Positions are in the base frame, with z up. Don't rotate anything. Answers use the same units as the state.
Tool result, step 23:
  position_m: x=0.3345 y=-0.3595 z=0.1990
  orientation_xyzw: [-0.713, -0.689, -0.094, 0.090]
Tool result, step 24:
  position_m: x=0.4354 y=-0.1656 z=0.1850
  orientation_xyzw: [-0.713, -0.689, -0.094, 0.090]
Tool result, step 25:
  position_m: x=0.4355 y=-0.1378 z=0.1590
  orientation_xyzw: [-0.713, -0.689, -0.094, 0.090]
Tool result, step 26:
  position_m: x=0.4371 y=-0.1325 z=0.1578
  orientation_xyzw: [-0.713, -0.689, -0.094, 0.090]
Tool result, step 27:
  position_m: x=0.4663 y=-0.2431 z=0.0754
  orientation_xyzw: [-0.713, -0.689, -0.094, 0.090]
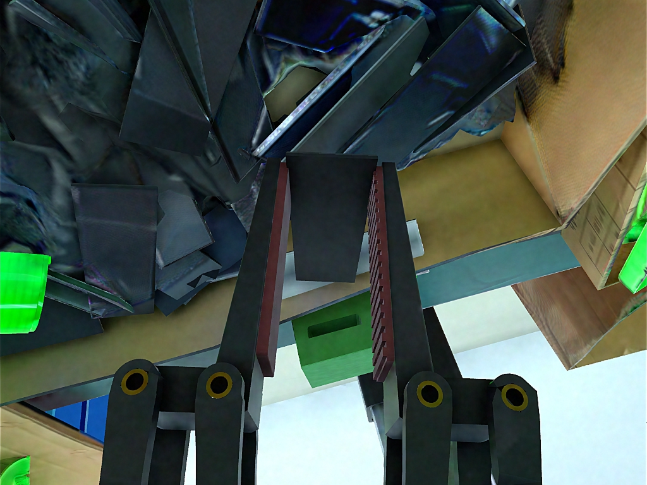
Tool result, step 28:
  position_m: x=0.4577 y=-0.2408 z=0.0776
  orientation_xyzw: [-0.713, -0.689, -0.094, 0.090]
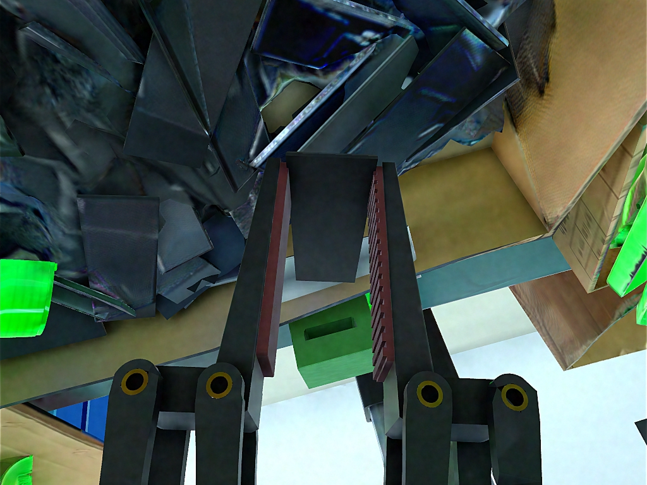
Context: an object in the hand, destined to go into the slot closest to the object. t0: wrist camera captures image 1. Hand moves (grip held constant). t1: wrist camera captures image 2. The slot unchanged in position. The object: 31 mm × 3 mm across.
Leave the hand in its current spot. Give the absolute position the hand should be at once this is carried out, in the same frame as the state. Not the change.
x=0.4577 y=-0.2408 z=0.0776

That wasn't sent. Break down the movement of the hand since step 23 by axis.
x=0.1232 y=0.1187 z=-0.1214

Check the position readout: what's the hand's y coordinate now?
-0.2408 m
